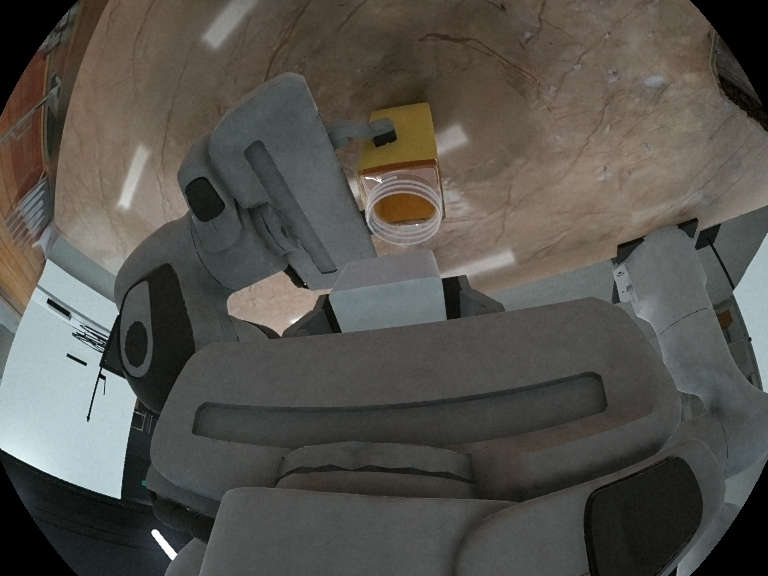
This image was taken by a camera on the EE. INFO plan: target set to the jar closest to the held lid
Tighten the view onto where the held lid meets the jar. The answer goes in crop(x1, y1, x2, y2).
crop(290, 190, 510, 410)
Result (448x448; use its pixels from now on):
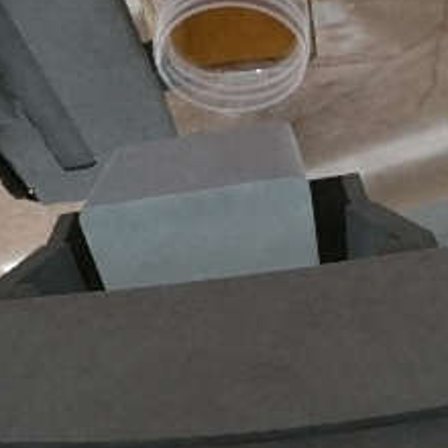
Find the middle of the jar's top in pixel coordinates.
x=231, y=62
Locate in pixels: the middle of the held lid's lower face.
x=216, y=209
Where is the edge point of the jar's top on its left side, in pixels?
x=155, y=60
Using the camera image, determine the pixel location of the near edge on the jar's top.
x=234, y=2
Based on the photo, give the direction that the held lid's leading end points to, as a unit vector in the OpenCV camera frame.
[0.08, -0.53, 0.84]
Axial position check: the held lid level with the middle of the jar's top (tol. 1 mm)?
No
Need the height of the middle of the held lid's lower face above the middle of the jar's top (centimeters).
4.25
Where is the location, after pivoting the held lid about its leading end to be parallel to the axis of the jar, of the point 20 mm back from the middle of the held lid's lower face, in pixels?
x=213, y=270
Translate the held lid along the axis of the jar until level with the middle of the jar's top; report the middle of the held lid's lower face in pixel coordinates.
x=221, y=103
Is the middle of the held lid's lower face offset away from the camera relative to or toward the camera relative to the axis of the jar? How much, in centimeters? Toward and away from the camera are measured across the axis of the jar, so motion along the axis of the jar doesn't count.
1.91 cm away
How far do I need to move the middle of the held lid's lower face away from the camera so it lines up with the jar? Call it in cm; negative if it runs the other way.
-1.91
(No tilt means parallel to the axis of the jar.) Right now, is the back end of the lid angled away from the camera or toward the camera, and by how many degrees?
Toward the camera, 24.7 degrees
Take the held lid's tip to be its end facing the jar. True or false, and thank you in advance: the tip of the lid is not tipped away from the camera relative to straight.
False
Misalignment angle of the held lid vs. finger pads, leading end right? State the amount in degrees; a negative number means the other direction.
1.2
